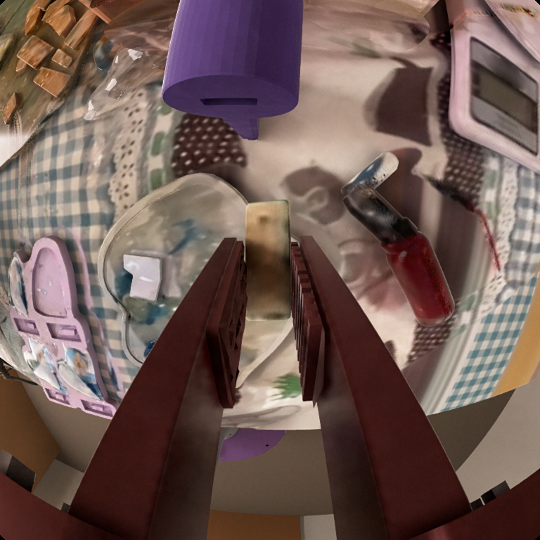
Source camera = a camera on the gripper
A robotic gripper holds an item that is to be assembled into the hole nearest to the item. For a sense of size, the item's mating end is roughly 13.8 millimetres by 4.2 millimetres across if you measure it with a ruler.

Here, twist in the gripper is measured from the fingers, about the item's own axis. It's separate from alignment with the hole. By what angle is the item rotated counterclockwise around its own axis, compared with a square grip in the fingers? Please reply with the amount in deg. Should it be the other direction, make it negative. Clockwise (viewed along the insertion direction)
9
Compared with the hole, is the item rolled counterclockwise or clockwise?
Counterclockwise
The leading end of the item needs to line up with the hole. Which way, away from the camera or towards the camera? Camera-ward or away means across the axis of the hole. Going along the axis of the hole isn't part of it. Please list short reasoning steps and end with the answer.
Leading end at (268, 200), hole at (229, 101)
Gap along the axis ≈ 28.1 mm
Pushed straight in, it lands at (274, 111)
Its miss has a component of 6.8 px away from the camera
Scale that way ≈ 1.03 px/mm
Offset = 6.8 / 1.03 = 6.6 mm
=> Towards
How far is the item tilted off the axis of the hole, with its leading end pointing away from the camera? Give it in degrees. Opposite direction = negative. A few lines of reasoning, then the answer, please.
If it were straight, the item would be seen about 92° from end-on
It's seen about 85° from end-on
Its tail end leans 92 - 85 = 7° towards the camera, so its leading end points away from the camera
=> 7
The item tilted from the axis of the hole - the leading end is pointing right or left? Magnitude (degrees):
Left, 4°
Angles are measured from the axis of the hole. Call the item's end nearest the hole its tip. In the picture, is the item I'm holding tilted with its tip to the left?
Yes
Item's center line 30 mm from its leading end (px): (270, 296)
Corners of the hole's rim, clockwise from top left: (198, 99), (257, 98), (259, 105), (204, 105)
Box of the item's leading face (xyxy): [247, 199, 289, 201]
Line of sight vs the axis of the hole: 71°
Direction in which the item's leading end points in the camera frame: [-0.02, -0.98, -0.18]
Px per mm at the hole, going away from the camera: 1.1
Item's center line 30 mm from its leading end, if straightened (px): (262, 292)
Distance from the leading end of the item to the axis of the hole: 14.7 mm
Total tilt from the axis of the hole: 8°
